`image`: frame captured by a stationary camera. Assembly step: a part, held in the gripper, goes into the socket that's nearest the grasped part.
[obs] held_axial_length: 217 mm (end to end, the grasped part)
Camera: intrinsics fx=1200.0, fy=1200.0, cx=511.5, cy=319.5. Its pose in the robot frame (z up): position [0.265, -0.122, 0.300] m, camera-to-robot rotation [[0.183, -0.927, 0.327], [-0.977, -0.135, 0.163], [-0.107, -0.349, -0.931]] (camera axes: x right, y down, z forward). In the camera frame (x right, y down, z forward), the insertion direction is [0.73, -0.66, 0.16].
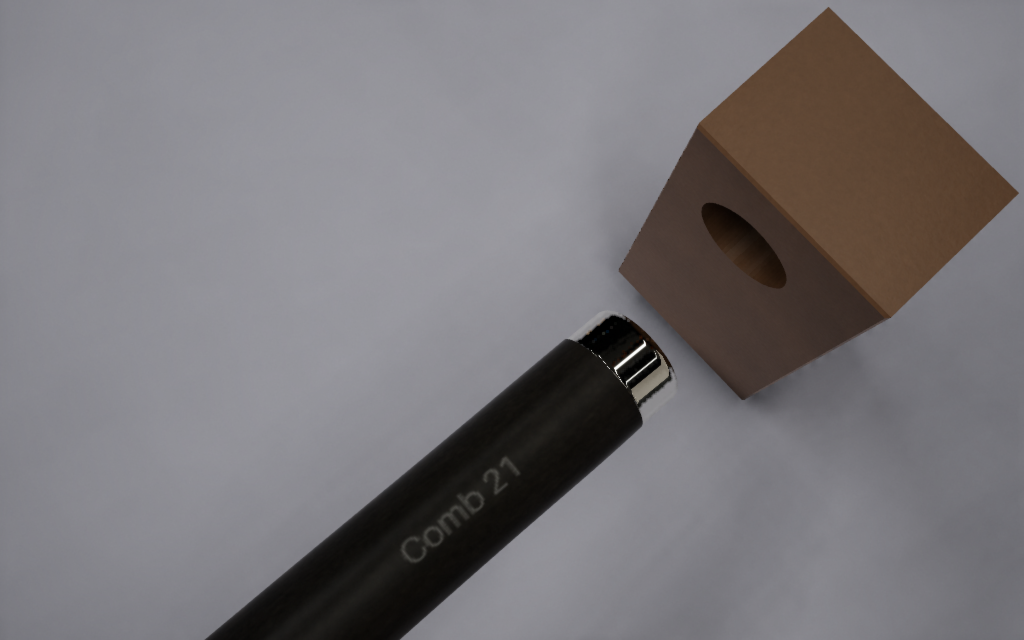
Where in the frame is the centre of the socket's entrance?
(743,245)

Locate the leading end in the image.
(642,349)

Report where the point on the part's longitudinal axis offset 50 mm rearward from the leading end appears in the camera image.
(409,549)

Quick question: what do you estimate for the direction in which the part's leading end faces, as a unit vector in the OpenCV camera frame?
[0.75, -0.61, 0.28]

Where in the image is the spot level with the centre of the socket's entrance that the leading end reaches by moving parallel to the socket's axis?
(752,247)

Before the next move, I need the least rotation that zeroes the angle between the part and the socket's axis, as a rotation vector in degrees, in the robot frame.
[-4, -6, 0]

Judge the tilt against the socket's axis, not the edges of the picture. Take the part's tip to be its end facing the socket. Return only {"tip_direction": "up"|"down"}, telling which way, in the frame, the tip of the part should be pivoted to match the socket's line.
{"tip_direction": "up"}

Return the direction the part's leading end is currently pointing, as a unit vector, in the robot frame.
[0.79, -0.60, -0.13]

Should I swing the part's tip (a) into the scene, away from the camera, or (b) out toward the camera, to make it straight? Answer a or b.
b

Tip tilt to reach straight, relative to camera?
7° toward the camera.

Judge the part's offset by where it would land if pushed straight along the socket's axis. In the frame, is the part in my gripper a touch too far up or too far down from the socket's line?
down

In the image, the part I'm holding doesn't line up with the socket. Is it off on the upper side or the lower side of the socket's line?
lower

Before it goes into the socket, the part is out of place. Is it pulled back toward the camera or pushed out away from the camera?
Pulled back

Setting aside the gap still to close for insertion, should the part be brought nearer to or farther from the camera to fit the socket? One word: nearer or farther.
farther
